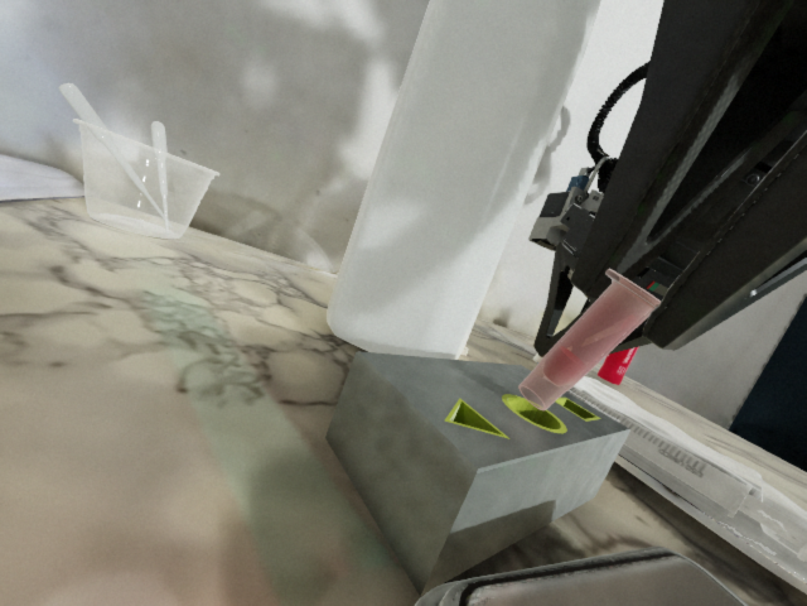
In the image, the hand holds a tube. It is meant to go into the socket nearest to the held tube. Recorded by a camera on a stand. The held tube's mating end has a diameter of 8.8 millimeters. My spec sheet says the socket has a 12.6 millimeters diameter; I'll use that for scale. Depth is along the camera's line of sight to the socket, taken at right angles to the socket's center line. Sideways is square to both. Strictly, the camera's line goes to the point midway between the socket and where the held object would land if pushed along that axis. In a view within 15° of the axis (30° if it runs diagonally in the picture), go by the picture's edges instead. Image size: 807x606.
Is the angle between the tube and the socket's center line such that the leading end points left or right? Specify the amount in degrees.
Left, 17°
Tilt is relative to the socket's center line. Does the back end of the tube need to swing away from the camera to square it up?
Yes
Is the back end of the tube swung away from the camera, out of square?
No
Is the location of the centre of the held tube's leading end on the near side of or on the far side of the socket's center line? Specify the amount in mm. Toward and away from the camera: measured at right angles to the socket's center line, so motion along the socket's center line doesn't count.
Far side, 1.0 mm
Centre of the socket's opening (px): [533, 412]
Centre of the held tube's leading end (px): [532, 397]
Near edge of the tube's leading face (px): [529, 402]
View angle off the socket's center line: 73°
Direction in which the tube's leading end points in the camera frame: [-0.53, 0.77, 0.35]
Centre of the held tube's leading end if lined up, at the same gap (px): [538, 401]
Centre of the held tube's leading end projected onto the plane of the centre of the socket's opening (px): [527, 407]
